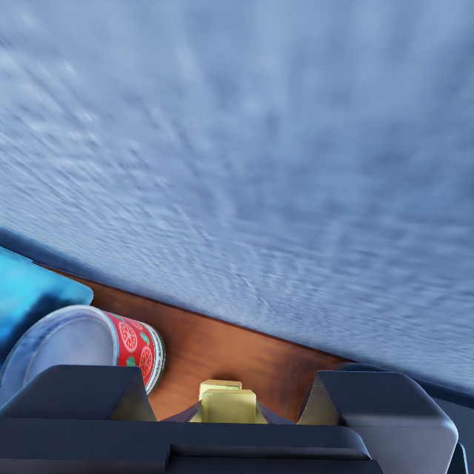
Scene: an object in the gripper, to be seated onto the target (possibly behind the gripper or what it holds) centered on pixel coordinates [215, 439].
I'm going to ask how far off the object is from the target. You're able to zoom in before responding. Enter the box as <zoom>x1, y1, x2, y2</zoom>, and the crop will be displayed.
<zoom>120, 274, 320, 474</zoom>
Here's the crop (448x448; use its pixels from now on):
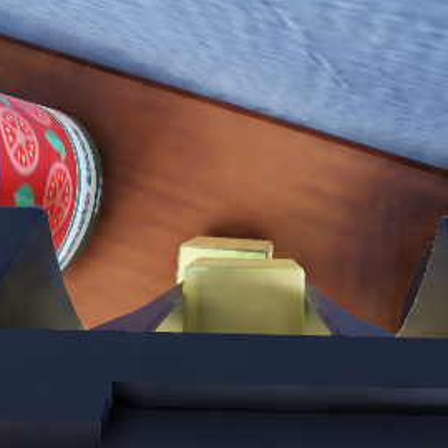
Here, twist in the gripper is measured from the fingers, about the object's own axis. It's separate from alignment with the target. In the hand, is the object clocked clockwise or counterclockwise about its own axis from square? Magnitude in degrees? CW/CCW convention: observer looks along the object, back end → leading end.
Counterclockwise, 1°
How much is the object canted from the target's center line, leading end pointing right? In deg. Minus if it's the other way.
-5
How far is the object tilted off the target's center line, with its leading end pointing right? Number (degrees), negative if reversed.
-5
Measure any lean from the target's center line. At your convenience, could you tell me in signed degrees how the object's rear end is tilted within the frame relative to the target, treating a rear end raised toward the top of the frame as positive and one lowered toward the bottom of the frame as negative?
+3°
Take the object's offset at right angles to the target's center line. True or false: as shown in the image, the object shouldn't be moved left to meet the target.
False
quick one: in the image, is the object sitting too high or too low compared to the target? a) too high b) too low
a
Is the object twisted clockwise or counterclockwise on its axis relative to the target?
Counterclockwise
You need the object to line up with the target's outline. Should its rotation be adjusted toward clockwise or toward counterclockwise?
It should be adjusted toward clockwise.
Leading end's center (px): (244, 325)
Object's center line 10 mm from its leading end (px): (243, 332)
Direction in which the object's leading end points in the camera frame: [-0.02, 0.52, 0.85]
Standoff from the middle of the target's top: 17.0 mm
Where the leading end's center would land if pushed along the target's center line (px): (250, 311)
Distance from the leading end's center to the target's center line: 17.4 mm
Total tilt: 6°
